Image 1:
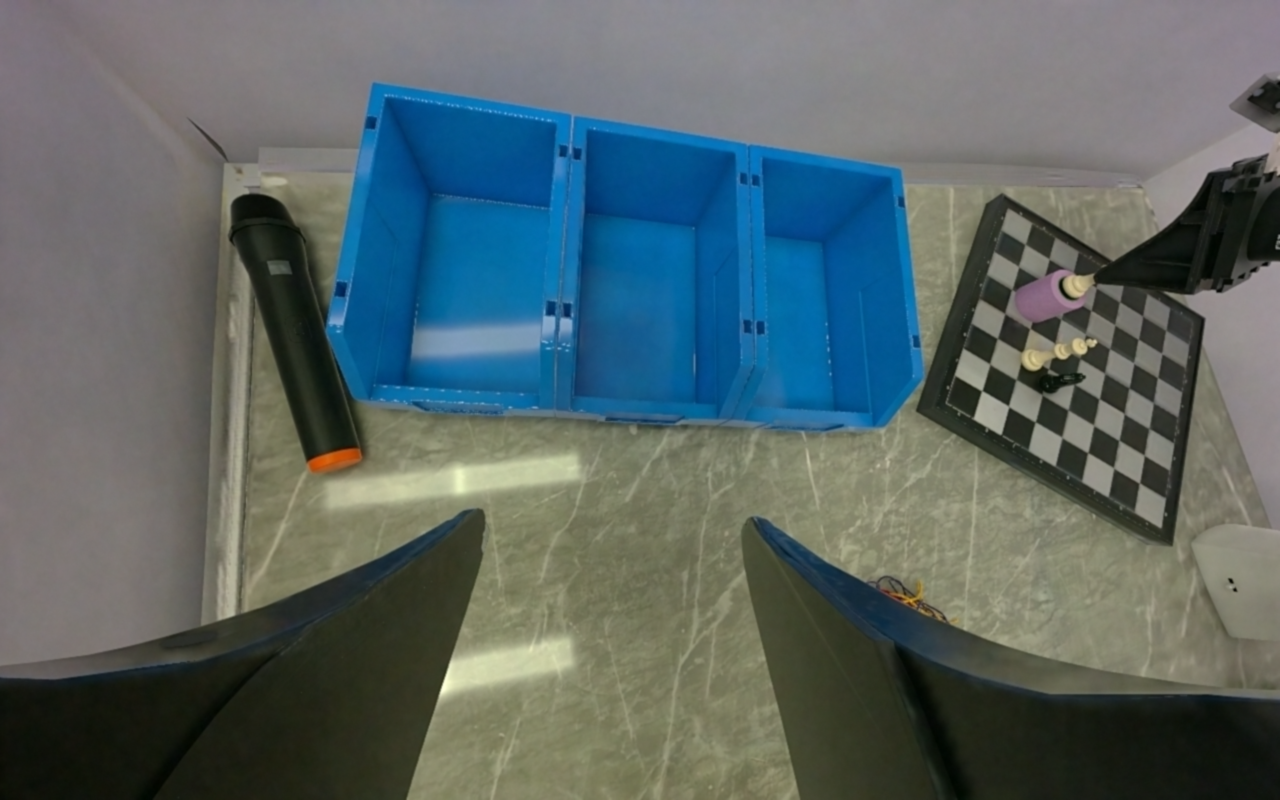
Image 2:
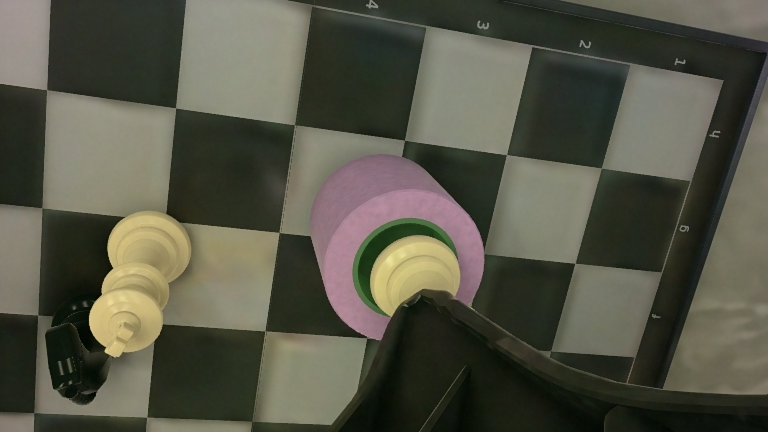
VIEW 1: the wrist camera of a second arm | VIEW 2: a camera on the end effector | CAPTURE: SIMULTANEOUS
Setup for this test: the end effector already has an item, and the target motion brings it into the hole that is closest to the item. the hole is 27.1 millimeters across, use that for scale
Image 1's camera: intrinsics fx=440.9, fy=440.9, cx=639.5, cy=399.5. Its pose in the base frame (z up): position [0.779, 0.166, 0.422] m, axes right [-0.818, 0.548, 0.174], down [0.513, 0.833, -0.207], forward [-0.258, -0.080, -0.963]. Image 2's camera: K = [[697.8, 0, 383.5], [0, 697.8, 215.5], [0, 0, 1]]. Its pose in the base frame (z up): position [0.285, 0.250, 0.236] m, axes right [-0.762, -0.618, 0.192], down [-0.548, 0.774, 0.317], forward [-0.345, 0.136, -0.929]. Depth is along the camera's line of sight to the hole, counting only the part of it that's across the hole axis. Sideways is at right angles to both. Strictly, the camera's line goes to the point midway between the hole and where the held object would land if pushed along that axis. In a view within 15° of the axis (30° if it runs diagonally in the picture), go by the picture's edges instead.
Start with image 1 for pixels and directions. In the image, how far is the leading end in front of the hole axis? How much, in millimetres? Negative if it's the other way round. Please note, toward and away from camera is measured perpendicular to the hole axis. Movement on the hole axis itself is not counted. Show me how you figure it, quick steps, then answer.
Image 1: leading end at (1071, 287), hole at (1069, 288)
Image 2: leading end at (413, 275), hole at (406, 269)
Let g be the gap along the axis, d the offset away from image 1's camera, and s the offset downward in image 1
s ≈ -0.4 mm
In image 1 it looks 2.2 mm out along the axis: 0.85 g + 0.52 d = 2.2
In image 2 it looks 2.5 mm out along the axis: 0.45 g + 0.88 d + 0.18 s = 2.5
Solving: g = 1.2 mm, d = 2.3 mm
Answer: -2.3

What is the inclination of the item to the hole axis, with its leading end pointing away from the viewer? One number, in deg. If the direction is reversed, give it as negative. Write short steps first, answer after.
If it were straight, the item would be seen about 59° from end-on
It's seen about 62° from end-on
Its back end leans 62 - 59 = 3° away from the viewer, so its leading end points toward the viewer
Answer: -3
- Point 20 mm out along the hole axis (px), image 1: (1090, 280)
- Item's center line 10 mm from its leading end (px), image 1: (1082, 283)
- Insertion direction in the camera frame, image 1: [-0.17, 0.21, 0.96]
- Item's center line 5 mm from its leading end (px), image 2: (418, 283)
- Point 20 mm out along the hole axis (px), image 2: (423, 300)
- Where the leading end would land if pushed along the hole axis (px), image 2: (412, 273)
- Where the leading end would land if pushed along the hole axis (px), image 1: (1070, 287)
